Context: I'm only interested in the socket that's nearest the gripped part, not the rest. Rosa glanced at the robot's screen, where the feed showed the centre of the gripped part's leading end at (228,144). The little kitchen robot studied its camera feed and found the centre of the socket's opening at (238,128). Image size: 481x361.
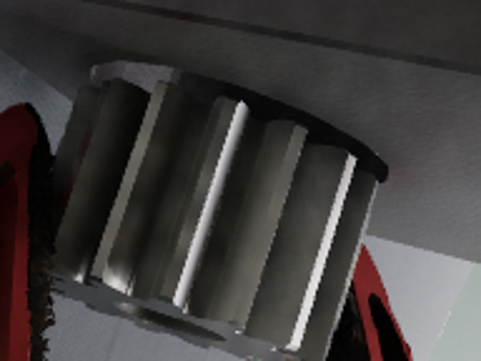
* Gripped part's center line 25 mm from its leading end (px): (170,320)
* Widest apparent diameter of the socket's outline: 316 px
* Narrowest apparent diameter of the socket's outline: 71 px
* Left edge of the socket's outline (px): (89,75)
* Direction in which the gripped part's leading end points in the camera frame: [0.30, -0.93, 0.19]
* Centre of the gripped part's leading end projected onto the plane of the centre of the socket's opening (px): (235,123)
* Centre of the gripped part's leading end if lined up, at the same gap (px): (231,148)
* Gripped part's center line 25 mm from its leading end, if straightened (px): (166,319)
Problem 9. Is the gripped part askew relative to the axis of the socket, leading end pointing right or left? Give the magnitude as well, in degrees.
Left, 1.0°
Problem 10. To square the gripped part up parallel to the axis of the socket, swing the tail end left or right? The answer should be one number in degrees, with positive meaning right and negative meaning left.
-1.0
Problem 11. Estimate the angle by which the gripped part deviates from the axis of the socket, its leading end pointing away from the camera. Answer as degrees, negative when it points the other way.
2.9
